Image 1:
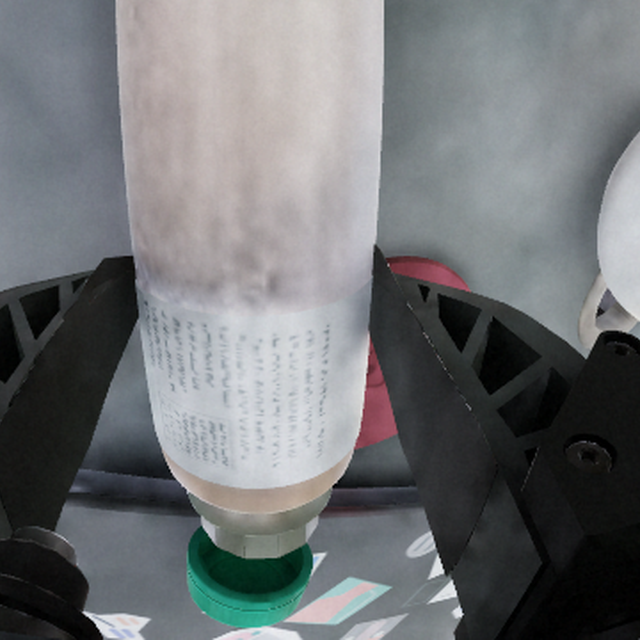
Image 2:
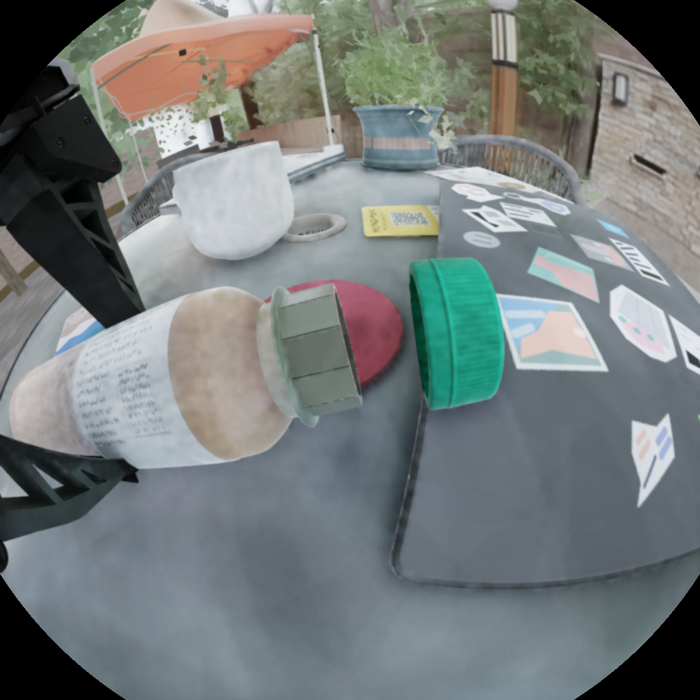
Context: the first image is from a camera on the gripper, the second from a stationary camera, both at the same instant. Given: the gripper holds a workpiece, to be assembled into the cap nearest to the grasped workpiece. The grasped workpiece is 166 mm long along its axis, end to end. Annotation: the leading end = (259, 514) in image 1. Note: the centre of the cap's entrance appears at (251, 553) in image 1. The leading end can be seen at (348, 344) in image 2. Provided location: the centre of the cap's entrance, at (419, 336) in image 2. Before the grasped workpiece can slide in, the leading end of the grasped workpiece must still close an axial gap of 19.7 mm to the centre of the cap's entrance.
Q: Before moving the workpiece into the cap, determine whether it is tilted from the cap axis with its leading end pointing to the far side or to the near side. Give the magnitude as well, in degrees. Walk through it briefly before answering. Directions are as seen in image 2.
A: If it were straight, the workpiece would be seen about 100° from end-on
It's seen about 93° from end-on
Its back end leans 100 - 93 = 7° to the near side, so its leading end points to the far side
Answer: Far side, 7°

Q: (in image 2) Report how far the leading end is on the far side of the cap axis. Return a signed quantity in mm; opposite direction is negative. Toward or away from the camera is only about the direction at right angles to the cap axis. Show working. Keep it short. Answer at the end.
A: Image 2: leading end at (348, 344), cap at (419, 336)
Image 1: leading end at (259, 514), cap at (251, 553)
Let g be the gap along the axis, d the offset away from image 2's camera, and s the offset downward in image 2
s ≈ -0.4 mm
In image 2 it looks 19.7 mm out along the axis: 1.0 g + 0.08 d = 19.7
In image 1 it looks 12.6 mm out along the axis: 0.65 g + 0.72 d + 0.26 s = 12.6
Solving: g = 19.7 mm, d = -0.2 mm
Answer: -0.2

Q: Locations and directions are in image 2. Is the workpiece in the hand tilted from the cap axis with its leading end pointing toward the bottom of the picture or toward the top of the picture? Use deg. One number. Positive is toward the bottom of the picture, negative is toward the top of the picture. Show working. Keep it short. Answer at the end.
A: Leading end at (348, 344)
50 mm back along its center line: (196, 381)
If it were straight, that would be at (204, 363)
The difference has a component of 15.4 px toward the bottom of the picture
At about 3.04 px/mm, that's 15.4 / 3.04 = 5.1 mm
Its back end leans asin(5.1 / 50) = 6° that way, so its leading end points toward the top of the picture
Answer: -6
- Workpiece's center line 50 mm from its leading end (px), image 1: (256, 384)
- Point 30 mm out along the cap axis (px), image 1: (263, 490)
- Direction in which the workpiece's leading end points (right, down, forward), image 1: [0.01, 0.95, 0.31]
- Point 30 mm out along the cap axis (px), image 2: (313, 350)
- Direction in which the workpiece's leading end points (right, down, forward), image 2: [0.97, -0.23, -0.05]
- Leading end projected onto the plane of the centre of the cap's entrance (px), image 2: (419, 334)
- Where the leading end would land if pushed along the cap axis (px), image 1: (252, 554)

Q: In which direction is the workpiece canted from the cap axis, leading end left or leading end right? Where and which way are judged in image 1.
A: Right
